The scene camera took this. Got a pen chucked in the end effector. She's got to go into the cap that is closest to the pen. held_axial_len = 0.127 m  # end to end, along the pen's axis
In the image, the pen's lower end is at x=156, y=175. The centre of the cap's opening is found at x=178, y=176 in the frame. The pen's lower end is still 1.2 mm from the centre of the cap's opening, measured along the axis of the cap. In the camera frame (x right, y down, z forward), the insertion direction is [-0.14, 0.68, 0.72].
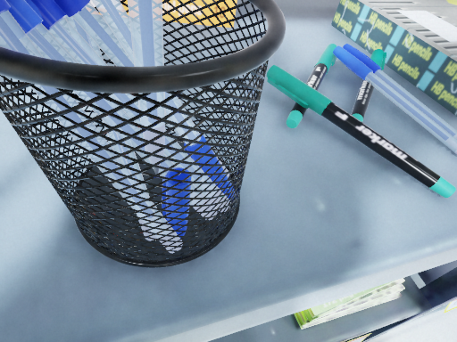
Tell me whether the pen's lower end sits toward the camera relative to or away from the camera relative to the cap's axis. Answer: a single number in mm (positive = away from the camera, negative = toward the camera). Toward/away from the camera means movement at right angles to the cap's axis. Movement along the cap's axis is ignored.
-1
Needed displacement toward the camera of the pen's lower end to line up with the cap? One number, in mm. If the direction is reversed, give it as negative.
-1
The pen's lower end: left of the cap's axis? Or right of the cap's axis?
Left
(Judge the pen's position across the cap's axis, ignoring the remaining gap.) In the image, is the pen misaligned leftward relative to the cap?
Yes
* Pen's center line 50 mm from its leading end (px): x=147, y=37
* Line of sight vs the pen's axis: 42.2°
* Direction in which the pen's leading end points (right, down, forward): [-0.13, 0.68, 0.72]
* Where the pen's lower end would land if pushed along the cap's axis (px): x=157, y=177
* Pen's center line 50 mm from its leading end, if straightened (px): x=149, y=38
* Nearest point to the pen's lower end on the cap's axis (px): x=178, y=173
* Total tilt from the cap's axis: 0.6°
